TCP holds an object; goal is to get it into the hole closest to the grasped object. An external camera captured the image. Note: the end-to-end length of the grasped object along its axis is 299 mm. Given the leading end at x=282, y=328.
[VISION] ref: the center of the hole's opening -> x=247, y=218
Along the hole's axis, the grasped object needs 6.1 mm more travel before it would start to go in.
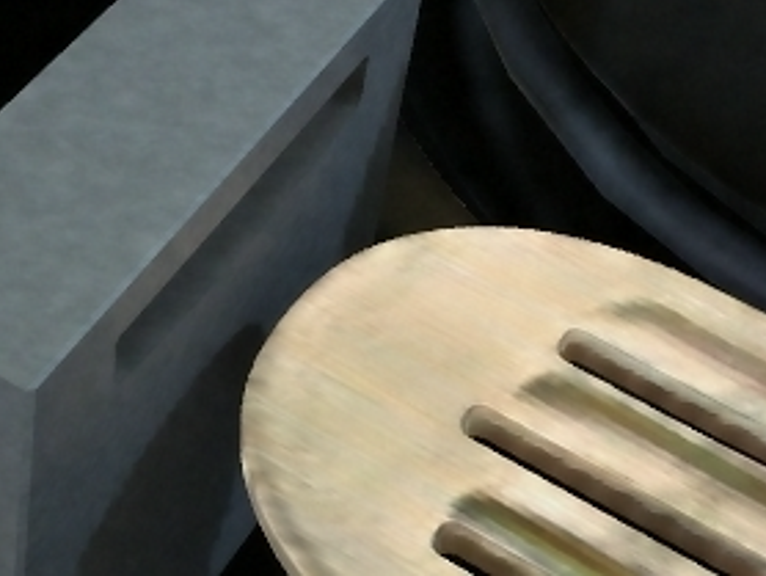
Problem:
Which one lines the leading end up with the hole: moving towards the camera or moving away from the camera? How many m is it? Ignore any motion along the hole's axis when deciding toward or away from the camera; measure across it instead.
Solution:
Towards, 0.008 m
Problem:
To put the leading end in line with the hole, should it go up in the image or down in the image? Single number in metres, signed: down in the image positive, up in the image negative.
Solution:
-0.008
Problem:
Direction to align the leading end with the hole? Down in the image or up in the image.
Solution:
Up
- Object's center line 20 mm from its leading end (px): x=457, y=418
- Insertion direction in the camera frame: [-0.88, -0.40, 0.27]
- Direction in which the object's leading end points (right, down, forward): [-0.88, -0.39, 0.28]
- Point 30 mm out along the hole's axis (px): x=517, y=356
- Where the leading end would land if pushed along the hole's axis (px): x=230, y=301
